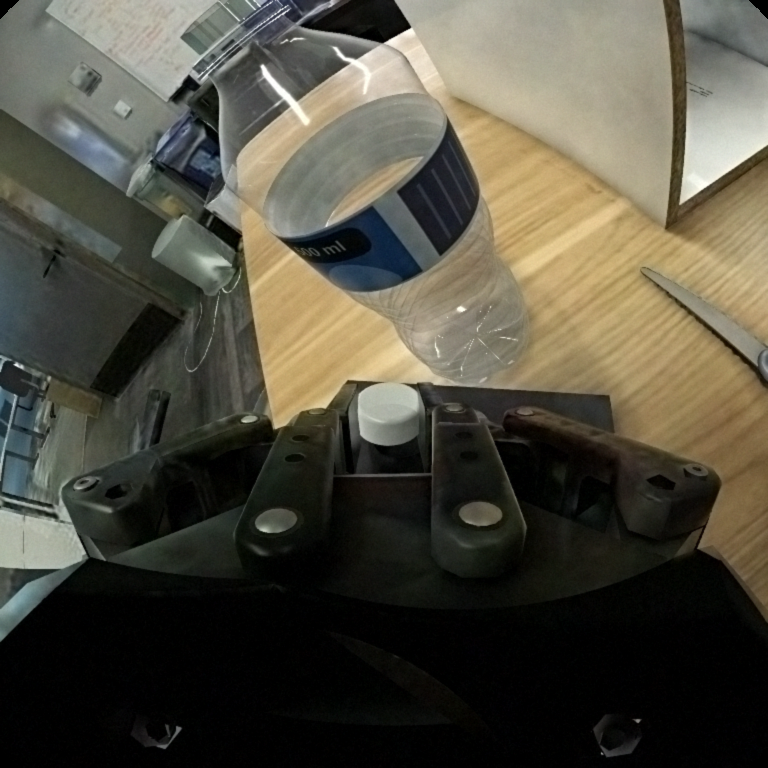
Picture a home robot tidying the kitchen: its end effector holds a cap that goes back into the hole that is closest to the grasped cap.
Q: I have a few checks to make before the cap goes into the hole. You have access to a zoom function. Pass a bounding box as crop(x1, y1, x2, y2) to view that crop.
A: crop(340, 380, 480, 520)
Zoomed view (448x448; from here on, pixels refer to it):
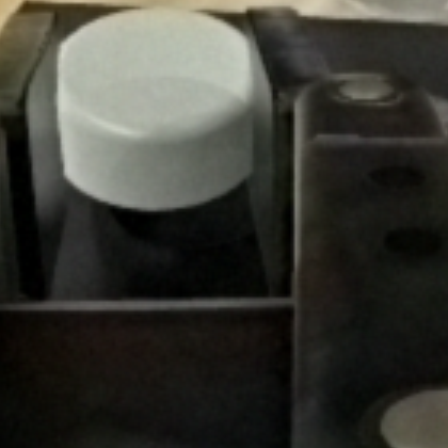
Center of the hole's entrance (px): (203, 176)
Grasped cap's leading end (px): (158, 138)
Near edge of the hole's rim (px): (222, 244)
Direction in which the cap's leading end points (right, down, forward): [0.04, 0.83, 0.55]
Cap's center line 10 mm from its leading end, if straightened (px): (140, 73)
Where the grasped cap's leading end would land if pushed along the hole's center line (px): (181, 222)
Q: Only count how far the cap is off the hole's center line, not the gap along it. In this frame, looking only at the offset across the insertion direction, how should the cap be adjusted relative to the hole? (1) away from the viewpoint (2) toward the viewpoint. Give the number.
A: 1
